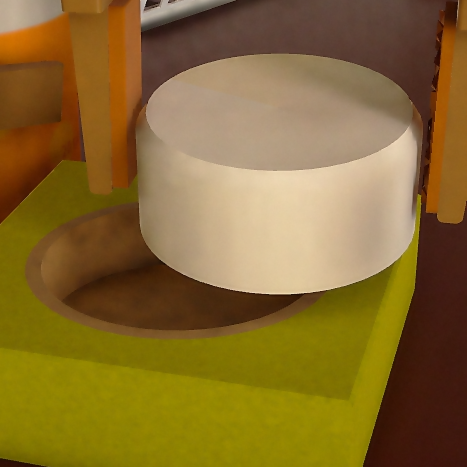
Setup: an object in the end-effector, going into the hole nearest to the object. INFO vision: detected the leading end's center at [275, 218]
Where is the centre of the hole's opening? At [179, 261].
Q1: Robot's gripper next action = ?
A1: Tilt the object's rear end 6° away from the camera, pivoting on its leading end. Move the object 18.2 mm left and 4.2 mm towards the camera. Then push it straight in.

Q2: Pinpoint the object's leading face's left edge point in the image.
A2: [140, 219]

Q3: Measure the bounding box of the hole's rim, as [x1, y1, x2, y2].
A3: [41, 204, 319, 330]

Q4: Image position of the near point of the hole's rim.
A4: [173, 330]

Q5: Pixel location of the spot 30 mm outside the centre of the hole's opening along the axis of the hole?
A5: [176, 112]

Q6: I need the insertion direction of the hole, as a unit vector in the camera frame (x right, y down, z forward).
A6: [0.05, 0.89, 0.45]

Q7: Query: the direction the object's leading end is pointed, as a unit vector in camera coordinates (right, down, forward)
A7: [0.06, 0.84, 0.53]

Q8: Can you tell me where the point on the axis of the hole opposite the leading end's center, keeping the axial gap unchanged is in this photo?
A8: [178, 227]

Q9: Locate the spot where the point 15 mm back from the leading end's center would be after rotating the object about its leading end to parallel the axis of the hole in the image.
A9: [276, 144]

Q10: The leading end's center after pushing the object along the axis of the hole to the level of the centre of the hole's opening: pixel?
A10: [274, 251]

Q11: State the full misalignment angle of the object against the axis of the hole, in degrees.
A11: 6
